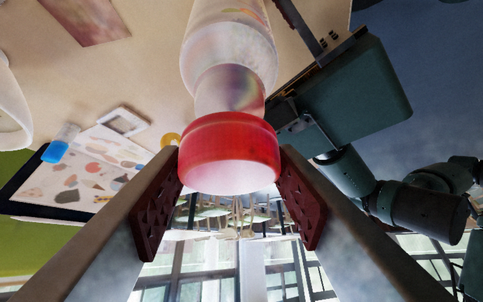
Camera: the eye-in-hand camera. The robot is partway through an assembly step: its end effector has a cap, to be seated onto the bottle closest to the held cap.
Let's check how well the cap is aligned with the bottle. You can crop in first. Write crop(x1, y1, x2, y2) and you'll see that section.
crop(140, 60, 310, 230)
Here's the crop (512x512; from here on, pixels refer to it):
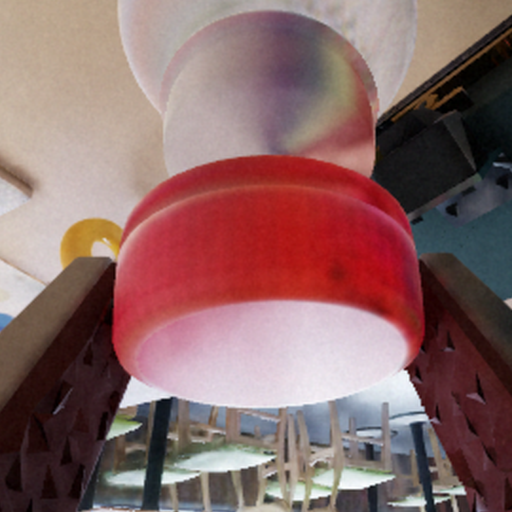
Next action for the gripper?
Move the cap 1.5 mm away from the viewer. Then slide it straight on.
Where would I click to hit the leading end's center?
(270, 255)
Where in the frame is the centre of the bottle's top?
(270, 167)
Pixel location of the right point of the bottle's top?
(375, 169)
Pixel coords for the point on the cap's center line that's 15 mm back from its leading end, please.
(272, 349)
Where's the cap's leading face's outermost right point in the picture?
(406, 253)
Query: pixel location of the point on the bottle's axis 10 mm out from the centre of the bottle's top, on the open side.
(270, 212)
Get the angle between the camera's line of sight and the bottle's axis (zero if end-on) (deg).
45 deg
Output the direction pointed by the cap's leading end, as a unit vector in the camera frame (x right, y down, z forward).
[-0.06, -0.84, 0.53]
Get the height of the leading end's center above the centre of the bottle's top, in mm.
19.5 mm
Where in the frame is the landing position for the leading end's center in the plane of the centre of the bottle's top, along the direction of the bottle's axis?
(270, 160)
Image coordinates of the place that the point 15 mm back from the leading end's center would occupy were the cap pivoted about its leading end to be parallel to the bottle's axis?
(269, 349)
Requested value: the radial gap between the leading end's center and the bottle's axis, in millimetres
1.5 mm
